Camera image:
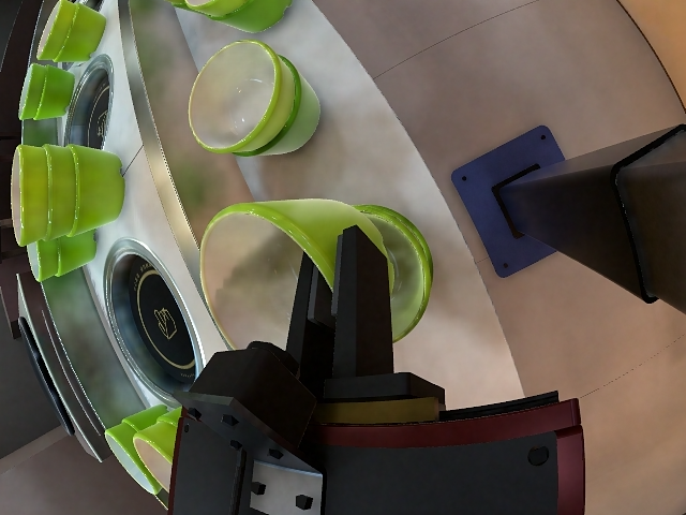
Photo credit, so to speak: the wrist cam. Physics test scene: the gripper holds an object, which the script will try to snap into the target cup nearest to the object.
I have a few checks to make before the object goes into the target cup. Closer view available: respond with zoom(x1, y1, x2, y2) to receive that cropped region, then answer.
zoom(190, 120, 470, 400)
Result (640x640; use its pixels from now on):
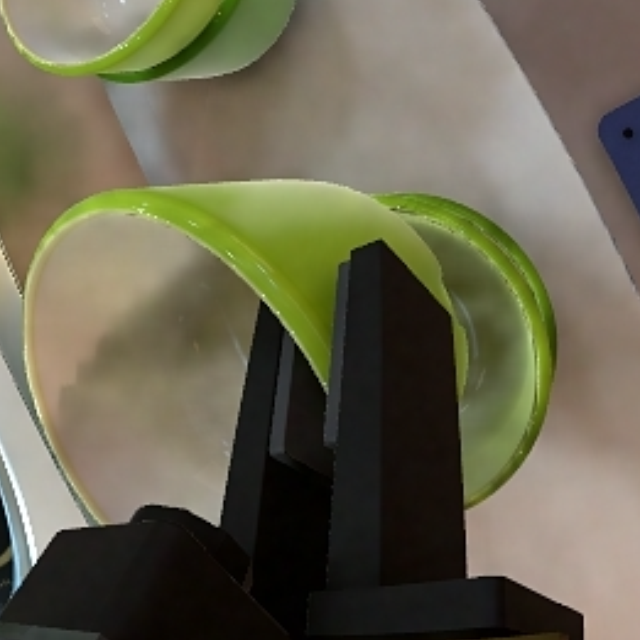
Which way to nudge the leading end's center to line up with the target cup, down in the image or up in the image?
Down
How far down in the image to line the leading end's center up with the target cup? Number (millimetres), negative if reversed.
15.5
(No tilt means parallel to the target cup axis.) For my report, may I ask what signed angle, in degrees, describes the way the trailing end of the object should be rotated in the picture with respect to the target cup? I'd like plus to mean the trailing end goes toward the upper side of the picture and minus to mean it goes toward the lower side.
+10°
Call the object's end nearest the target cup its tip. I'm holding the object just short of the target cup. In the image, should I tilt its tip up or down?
Down
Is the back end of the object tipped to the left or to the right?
left
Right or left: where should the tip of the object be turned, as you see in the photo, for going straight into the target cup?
left
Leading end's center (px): [325, 332]
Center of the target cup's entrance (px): [372, 373]
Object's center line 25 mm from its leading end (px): [275, 364]
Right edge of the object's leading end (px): [469, 356]
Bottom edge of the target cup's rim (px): [370, 517]
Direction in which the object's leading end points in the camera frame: [0.51, -0.33, 0.79]
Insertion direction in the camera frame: [0.35, -0.19, 0.92]
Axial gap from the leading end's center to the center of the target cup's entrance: 13.7 mm
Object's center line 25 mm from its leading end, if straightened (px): [289, 352]
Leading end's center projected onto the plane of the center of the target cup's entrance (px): [342, 322]
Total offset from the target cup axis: 18.5 mm
